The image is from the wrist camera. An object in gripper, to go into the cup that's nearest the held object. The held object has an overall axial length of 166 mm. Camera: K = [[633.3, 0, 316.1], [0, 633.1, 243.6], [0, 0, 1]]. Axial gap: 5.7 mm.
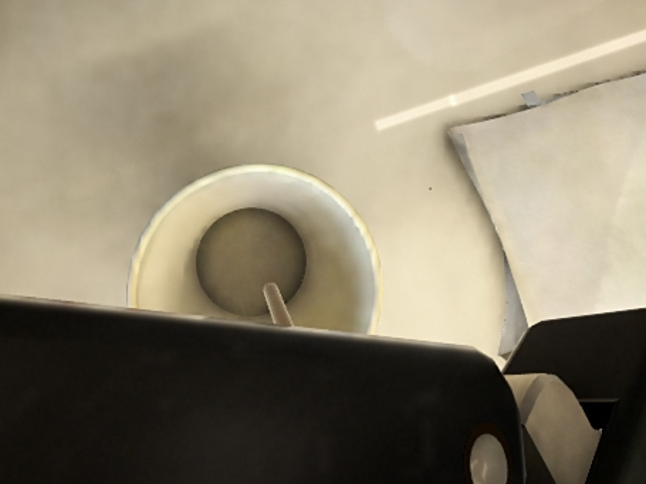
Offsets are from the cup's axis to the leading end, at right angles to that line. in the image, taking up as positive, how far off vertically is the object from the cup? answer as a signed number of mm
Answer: +2 mm

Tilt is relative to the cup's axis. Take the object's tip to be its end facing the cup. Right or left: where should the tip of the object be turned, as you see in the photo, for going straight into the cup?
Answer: right

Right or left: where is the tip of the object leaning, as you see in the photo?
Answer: left

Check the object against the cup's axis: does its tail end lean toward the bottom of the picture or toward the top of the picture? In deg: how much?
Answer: down, 7°

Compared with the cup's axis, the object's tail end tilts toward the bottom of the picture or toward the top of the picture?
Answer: down

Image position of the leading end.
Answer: (270, 288)

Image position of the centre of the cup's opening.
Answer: (257, 291)

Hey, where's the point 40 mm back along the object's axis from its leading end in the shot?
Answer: (282, 322)

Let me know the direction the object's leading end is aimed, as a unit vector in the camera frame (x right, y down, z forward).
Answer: [-0.16, -0.17, 0.97]

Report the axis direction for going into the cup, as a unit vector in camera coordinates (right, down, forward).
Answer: [-0.12, -0.05, 0.99]

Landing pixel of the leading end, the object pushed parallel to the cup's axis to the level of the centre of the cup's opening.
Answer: (269, 286)

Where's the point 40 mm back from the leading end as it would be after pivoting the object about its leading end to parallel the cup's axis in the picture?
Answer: (277, 306)

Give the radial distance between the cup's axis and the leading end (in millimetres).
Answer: 4 mm
